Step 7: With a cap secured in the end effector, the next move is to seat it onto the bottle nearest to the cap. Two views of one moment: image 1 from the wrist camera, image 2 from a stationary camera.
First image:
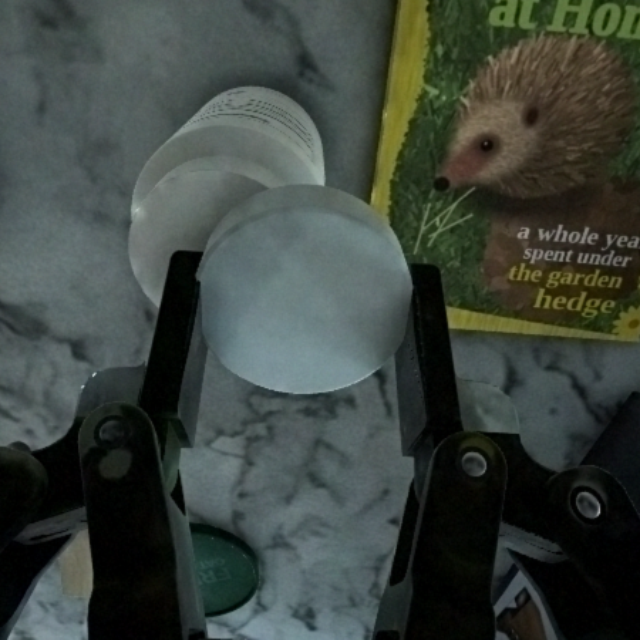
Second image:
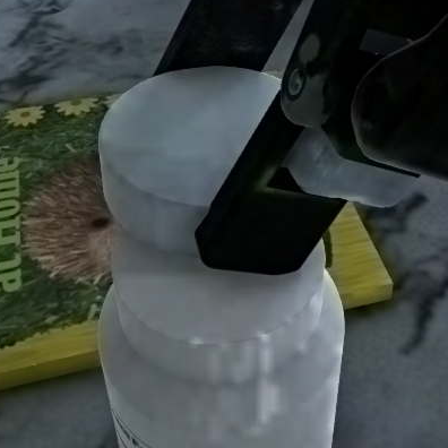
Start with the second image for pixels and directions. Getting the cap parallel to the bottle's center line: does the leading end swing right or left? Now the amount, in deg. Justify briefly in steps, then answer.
Leading end at (215, 175)
10 mm back along its center line: (216, 139)
If it were straight, that would be at (213, 139)
The difference has a component of 2.1 px right
At about 4.87 px/mm, that's 2.1 / 4.87 = 0.4 mm
Its tail end leans asin(0.4 / 10) = 2° that way, so its leading end points left
Answer: Right, 2°
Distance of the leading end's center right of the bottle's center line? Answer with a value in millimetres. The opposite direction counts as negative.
0.0
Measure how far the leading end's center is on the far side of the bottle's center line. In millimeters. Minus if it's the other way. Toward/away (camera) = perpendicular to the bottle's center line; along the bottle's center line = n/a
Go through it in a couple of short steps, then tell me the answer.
The second image: leading end at (215, 175), bottle at (219, 252)
The first image: leading end at (304, 281), bottle at (218, 258)
Let g be the gap along the axis, d the offset away from the second image's camera, and s the offset to the right in the second image
s ≈ 0.0 mm
In the second image it looks 16.1 mm out along the axis: 0.66 g + 0.75 d = 16.1
In the first image it looks 20.0 mm across the axis (right is positive): 0.99 d + 0.13 s = 20.0
Solving: g = 1.4 mm, d = 20.2 mm
Answer: 20.2
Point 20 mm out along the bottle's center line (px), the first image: (203, 300)
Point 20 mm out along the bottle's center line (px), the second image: (215, 176)
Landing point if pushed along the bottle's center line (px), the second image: (215, 180)
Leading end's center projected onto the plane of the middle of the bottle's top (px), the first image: (304, 278)
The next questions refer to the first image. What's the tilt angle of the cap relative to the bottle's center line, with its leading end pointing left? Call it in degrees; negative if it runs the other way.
1
